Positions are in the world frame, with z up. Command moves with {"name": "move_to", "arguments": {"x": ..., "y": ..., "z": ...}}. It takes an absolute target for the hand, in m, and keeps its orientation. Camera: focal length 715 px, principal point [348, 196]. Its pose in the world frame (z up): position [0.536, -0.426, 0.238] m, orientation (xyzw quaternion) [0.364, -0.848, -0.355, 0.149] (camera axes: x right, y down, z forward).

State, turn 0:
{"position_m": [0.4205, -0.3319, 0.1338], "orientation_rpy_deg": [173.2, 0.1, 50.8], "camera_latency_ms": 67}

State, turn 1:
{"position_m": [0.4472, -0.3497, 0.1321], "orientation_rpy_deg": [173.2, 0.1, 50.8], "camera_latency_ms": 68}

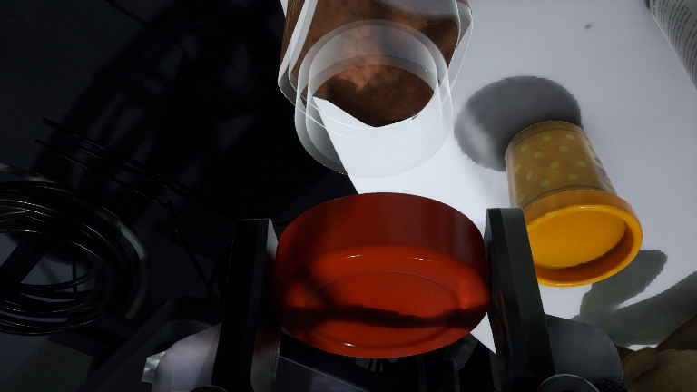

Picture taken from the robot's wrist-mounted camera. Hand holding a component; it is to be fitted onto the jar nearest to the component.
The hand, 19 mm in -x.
{"name": "move_to", "arguments": {"x": 0.4282, "y": -0.3497, "z": 0.1321}}

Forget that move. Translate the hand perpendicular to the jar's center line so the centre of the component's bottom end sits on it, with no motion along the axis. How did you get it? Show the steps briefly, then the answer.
Now at [0.4472, -0.3497, 0.1321]
Move by [0.0064, -0.0049, 0.0000]
x: 0.4472 + 0.0064 = 0.4536
y: -0.3497 - 0.0049 = -0.3546
z: 0.1321 + 0.0000 = 0.1321
Answer: {"name": "move_to", "arguments": {"x": 0.4536, "y": -0.3546, "z": 0.1321}}
